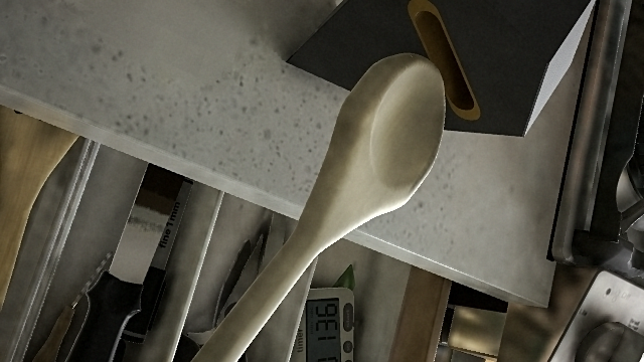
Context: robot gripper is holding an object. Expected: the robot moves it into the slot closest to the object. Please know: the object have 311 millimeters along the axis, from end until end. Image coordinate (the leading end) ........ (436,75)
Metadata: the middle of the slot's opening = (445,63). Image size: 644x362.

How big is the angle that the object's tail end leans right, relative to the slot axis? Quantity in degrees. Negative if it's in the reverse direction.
0
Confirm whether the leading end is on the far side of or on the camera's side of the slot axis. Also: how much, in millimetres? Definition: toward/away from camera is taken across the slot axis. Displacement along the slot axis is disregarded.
camera's side, 2 mm
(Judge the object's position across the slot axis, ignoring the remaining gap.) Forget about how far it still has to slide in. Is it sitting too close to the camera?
Yes
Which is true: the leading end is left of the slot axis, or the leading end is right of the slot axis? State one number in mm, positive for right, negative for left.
0
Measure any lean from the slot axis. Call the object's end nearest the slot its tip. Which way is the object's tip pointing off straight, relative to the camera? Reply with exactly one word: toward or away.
away
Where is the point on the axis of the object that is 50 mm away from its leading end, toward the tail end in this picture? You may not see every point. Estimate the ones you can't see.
(382,146)
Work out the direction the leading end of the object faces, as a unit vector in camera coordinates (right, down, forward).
[0.52, -0.65, 0.56]
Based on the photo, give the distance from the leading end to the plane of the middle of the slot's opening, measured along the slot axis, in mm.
10 mm
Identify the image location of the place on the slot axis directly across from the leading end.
(434,77)
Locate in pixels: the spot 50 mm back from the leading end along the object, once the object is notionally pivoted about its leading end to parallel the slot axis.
(374,154)
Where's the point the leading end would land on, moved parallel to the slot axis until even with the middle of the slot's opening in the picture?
(447,60)
